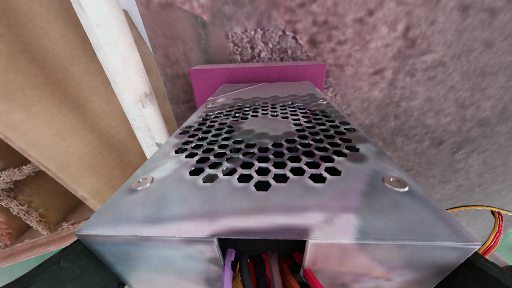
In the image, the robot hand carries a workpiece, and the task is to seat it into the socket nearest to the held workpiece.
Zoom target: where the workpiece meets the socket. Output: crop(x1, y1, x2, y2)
crop(110, 28, 370, 288)
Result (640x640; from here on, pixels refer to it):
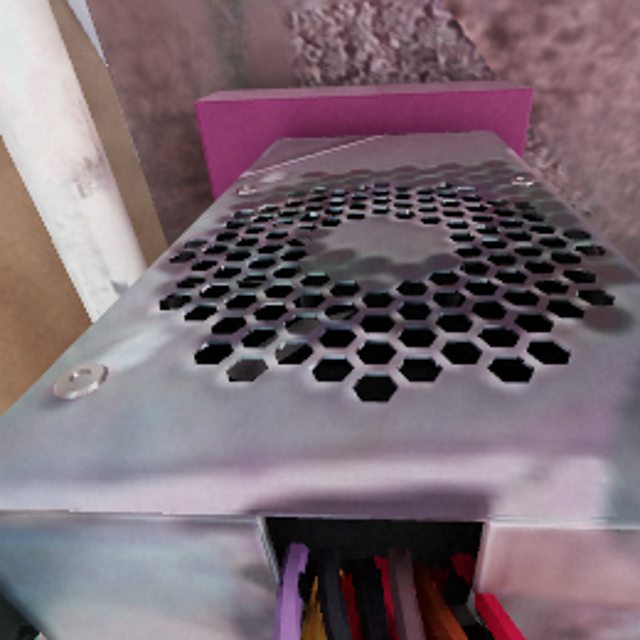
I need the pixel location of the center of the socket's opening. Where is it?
(383,209)
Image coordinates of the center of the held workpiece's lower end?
(384,212)
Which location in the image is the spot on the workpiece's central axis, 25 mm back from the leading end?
(384,236)
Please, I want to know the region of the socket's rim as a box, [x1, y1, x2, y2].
[280, 130, 485, 275]
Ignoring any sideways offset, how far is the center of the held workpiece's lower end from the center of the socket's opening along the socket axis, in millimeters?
Unclear from this far: probably 0 to 20 mm. A closer look would settle it.
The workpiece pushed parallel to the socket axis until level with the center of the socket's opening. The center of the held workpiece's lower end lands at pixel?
(382,203)
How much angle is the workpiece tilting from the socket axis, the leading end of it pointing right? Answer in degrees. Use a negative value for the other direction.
5
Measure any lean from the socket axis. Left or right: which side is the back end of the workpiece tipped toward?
Left
